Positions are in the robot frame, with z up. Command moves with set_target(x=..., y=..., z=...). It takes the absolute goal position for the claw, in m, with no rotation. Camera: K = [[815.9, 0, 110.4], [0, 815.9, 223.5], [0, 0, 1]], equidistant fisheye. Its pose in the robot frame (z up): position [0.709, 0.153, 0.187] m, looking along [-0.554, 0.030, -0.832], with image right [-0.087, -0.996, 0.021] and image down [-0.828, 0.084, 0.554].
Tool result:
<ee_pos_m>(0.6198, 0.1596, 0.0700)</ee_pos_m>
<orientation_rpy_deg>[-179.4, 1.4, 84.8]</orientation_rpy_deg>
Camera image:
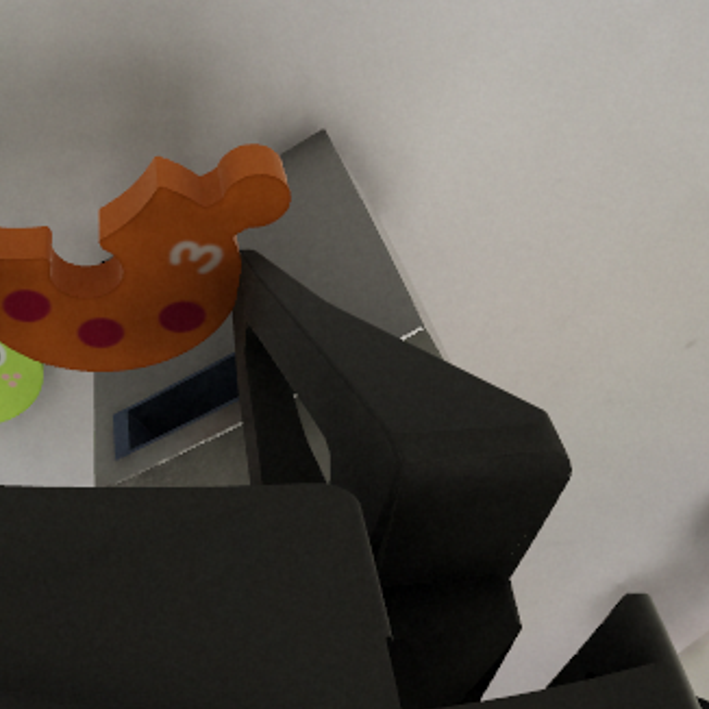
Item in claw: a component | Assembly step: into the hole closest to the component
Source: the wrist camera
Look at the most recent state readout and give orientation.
[-179.4, 1.4, 84.8]
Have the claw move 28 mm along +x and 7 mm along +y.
set_target(x=0.6478, y=0.1666, z=0.0700)
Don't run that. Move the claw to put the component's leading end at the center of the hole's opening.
set_target(x=0.6061, y=0.1512, z=0.0698)
